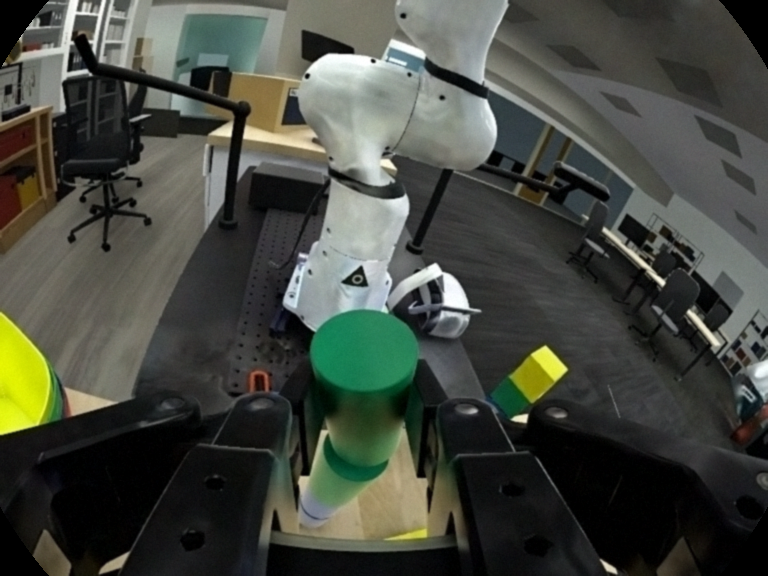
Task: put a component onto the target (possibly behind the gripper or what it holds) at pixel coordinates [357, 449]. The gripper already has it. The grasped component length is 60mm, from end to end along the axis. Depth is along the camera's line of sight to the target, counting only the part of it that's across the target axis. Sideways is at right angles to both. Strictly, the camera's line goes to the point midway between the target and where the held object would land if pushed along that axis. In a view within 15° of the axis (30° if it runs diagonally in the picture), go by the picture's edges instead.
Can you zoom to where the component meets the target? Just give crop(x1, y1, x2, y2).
crop(210, 280, 470, 540)
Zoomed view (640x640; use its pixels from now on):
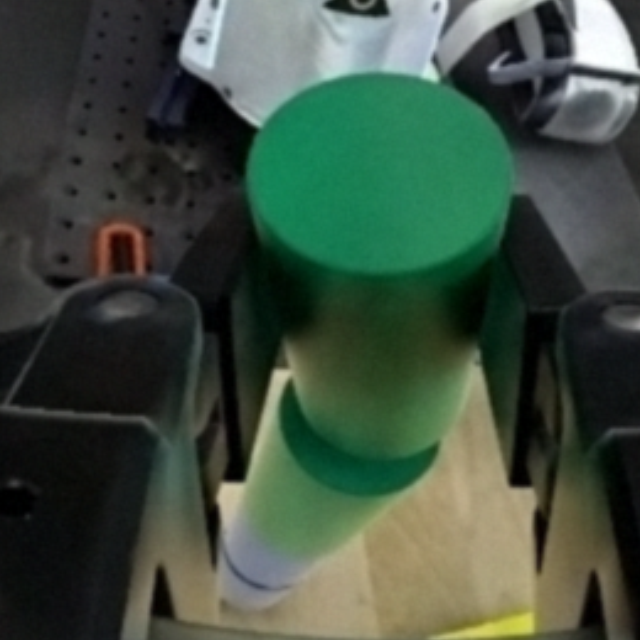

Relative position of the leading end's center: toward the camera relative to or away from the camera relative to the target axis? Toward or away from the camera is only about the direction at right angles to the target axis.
away

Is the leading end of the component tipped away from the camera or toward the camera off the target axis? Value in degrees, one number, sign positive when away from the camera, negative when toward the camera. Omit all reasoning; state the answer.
+9

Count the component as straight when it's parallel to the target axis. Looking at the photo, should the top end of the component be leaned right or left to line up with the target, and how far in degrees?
Right, 13°

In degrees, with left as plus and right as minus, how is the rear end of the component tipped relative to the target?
+13°
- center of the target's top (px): (362, 418)
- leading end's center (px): (382, 381)
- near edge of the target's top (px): (318, 481)
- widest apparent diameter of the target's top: 168 px
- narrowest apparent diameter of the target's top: 145 px
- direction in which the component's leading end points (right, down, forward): [-0.04, 0.78, 0.62]
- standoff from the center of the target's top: 6.4 mm
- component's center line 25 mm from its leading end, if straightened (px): (427, 312)
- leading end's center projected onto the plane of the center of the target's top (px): (372, 395)
